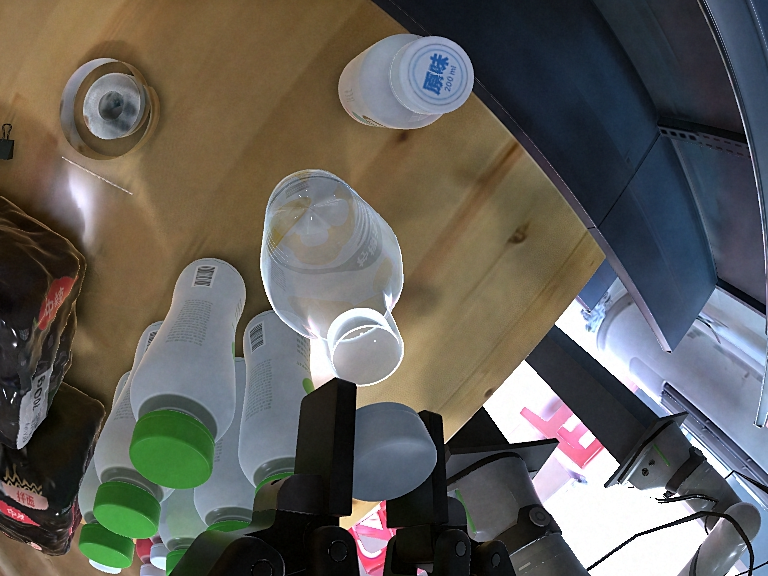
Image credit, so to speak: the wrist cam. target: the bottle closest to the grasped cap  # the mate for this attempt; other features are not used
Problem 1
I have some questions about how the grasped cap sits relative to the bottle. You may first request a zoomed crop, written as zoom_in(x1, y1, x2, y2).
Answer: zoom_in(280, 280, 510, 510)
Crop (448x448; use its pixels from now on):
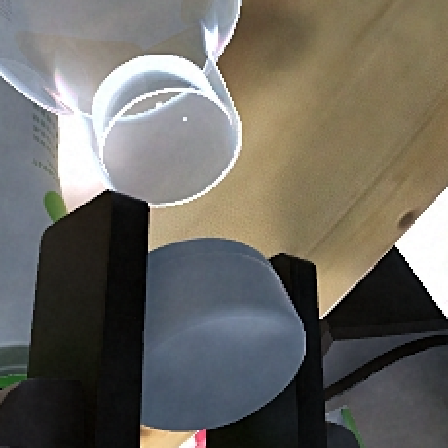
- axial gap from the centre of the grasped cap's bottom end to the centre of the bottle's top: 16.9 mm
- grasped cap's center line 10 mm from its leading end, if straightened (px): (203, 355)
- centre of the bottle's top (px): (169, 148)
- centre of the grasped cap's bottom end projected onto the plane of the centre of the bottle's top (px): (162, 238)
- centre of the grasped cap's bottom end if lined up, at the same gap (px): (197, 216)
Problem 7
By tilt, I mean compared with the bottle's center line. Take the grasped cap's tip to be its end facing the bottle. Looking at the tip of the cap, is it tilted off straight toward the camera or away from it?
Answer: Away
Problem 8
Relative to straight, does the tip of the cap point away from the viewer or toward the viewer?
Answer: away
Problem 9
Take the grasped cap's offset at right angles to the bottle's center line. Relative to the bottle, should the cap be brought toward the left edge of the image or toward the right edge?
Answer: It should be brought toward the right edge.
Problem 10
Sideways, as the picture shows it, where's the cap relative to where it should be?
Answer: Too far left
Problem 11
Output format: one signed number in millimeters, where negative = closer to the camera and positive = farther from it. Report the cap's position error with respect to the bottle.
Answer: 18.4
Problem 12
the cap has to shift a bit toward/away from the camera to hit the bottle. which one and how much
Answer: toward, 18.4 mm
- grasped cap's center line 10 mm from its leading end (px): (205, 353)
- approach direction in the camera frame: [-0.27, -0.43, 0.86]
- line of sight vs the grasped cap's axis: 49 deg
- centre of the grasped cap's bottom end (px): (186, 307)
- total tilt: 2 deg
